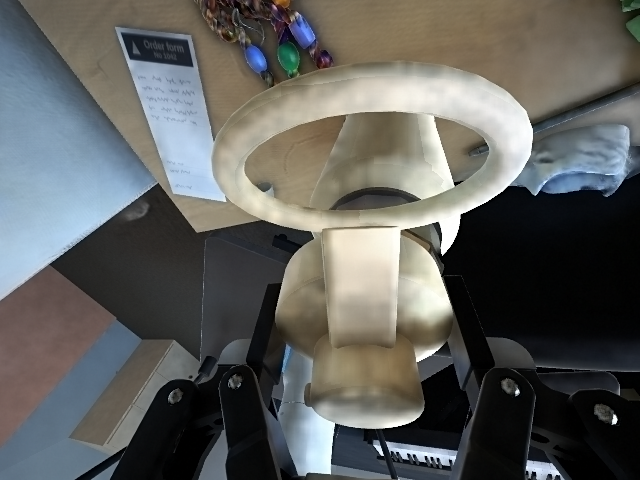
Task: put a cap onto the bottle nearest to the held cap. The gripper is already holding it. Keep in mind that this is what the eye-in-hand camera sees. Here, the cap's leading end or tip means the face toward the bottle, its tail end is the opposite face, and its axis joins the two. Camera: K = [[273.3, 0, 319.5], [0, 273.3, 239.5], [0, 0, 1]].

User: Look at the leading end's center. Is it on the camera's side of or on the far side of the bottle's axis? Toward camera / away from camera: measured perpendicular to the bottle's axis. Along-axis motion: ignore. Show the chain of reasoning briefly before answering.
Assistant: Leading end at (359, 286), bottle at (375, 272)
Gap along the axis ≈ 13.6 mm
Pushed straight on, it lands at (361, 265)
Its miss has a component of 4.7 px towards the camera
Scale that way ≈ 1.38 px/mm
Offset = 4.7 / 1.38 = 3.4 mm
Answer: camera's side
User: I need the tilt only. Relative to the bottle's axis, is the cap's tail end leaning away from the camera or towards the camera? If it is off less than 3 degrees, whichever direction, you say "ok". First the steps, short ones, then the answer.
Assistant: If it were straight, the cap would be seen about 50° from end-on
It's seen about 50° from end-on
Its tail end leans 50 - 50 = 0°
Answer: ok
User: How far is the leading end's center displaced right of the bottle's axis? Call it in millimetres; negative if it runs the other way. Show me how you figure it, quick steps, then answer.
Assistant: Leading end at (359, 286), bottle at (375, 272)
Gap along the axis ≈ 13.6 mm
Pushed straight on, it lands at (361, 265)
Its miss has a component of 14.1 px left
Scale that way ≈ 2.01 px/mm
Offset = 14.1 / 2.01 = 7.0 mm
Answer: -7.0
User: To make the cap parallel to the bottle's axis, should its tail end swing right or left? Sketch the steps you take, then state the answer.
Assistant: Leading end at (359, 286)
30 mm back along its center line: (361, 346)
If it were straight, that would be at (351, 345)
The difference has a component of 10.8 px right
At about 2.65 px/mm, that's 10.8 / 2.65 = 4.1 mm
Its tail end leans asin(4.1 / 30) = 8° that way, so its leading end points left
Answer: left
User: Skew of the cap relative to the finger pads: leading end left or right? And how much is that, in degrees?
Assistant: left, 1 degree
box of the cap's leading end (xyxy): [284, 226, 438, 328]
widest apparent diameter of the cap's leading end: 154 px
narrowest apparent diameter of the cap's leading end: 102 px
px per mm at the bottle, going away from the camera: 1.4
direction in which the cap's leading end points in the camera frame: [0.08, -0.64, 0.76]
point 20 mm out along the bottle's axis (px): (372, 304)
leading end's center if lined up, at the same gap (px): (373, 293)
